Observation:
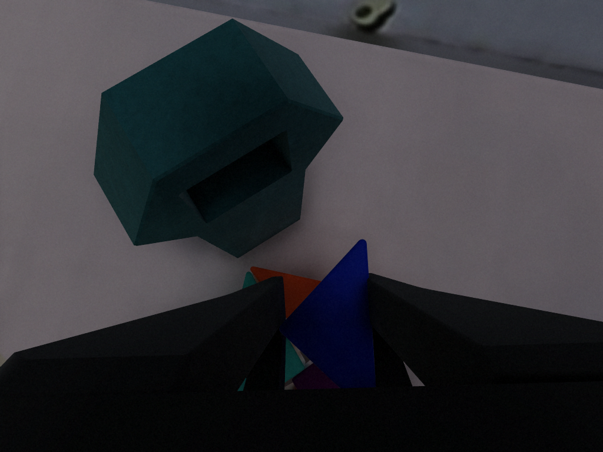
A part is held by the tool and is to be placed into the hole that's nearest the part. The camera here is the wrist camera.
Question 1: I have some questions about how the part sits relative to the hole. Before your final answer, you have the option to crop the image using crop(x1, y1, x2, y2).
crop(130, 20, 480, 370)
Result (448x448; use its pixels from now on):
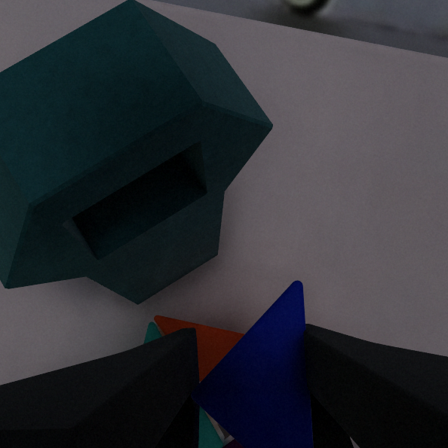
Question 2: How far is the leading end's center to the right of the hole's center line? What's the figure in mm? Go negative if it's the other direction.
+2
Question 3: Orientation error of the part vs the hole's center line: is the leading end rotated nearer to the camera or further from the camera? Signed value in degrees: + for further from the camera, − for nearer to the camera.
+1
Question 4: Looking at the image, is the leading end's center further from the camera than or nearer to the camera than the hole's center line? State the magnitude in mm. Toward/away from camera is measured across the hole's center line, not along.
Further, 2 mm
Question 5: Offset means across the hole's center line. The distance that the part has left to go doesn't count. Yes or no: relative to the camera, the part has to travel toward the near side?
Yes
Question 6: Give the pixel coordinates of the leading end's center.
(243, 343)
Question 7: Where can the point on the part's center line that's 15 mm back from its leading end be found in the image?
(302, 398)
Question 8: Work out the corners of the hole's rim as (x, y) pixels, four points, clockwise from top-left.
(61, 224), (200, 139), (207, 193), (98, 260)
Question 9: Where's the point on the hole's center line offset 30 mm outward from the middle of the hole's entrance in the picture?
(224, 332)
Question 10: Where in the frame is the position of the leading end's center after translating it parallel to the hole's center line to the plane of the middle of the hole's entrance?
(153, 204)
